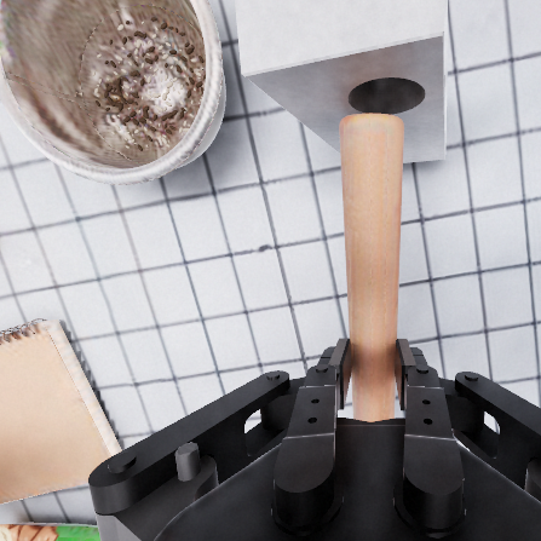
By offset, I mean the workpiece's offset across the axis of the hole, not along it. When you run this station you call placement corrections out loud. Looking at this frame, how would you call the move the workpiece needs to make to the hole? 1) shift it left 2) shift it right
2

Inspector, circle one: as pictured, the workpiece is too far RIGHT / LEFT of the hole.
Left

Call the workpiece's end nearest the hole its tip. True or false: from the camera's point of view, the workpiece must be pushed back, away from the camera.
False

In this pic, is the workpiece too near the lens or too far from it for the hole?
Too far

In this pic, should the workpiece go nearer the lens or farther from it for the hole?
Nearer

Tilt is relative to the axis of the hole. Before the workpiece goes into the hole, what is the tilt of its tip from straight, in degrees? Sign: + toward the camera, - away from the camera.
+13°
